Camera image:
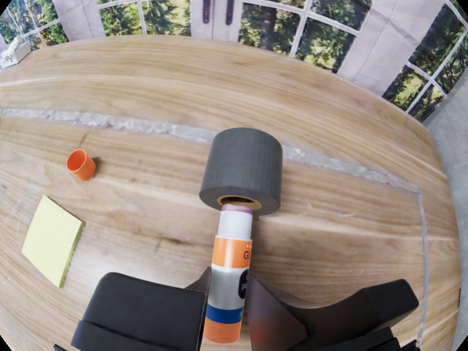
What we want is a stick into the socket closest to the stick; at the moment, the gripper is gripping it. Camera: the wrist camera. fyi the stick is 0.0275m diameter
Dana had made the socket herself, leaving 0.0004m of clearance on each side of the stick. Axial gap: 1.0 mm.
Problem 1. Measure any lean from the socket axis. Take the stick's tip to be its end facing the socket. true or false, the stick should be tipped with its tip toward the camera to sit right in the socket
false

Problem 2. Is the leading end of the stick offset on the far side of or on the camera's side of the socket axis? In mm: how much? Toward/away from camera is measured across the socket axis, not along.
Unclear from this view: somewhere between 1.0 mm to the camera's side and 9.0 mm to the far side. I'd look again from closer, or from another side.

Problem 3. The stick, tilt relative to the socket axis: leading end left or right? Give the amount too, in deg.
left, 1.8 deg

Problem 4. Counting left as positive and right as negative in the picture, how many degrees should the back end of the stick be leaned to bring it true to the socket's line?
1.8°

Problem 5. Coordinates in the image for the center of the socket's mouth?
[239, 203]

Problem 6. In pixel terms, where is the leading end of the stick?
[237, 206]

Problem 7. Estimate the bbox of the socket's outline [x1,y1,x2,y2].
[220, 196, 257, 210]

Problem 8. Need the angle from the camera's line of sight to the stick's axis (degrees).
79.2 deg

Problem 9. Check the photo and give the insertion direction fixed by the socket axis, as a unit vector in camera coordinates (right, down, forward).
[0.15, -0.88, 0.46]

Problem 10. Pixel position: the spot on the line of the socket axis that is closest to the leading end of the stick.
[238, 205]

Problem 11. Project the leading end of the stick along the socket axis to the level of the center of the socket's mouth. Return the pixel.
[237, 205]

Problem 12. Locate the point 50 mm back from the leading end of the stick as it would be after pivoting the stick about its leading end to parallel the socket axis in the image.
[227, 272]
